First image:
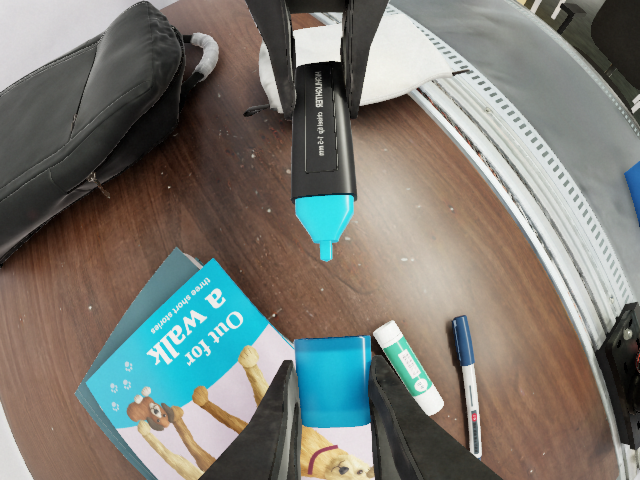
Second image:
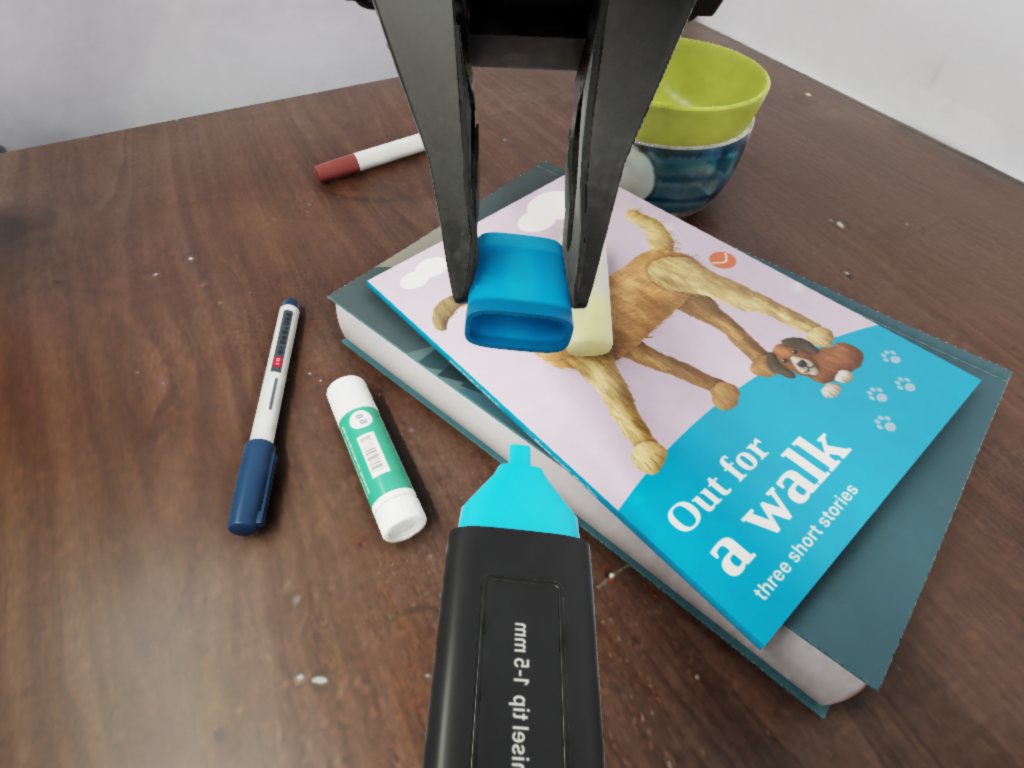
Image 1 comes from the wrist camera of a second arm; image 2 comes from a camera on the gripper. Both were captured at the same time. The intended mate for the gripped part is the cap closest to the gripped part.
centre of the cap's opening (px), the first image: x=332, y=337
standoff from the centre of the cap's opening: 29 mm
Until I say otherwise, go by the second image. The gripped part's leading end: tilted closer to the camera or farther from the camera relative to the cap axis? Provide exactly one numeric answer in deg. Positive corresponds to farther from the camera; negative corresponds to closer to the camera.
+7
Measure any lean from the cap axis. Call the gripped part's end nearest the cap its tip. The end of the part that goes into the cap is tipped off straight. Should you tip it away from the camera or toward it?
toward
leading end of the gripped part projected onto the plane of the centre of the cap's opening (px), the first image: x=330, y=337
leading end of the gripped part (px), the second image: x=519, y=445
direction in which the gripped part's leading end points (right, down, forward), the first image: [0.03, 0.98, -0.19]
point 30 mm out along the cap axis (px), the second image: x=518, y=433
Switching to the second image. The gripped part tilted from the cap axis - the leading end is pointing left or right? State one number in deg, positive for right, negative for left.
+1
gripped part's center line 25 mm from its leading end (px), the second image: x=517, y=546
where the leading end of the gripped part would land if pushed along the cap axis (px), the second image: x=519, y=348
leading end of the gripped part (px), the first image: x=326, y=261
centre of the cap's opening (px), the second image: x=518, y=332
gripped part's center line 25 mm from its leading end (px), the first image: x=324, y=200
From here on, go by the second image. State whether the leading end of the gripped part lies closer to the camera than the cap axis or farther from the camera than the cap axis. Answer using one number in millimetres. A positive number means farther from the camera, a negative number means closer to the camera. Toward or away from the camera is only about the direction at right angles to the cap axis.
+6
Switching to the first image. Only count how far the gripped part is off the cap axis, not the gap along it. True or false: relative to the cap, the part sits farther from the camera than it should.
True
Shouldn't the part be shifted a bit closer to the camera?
Yes
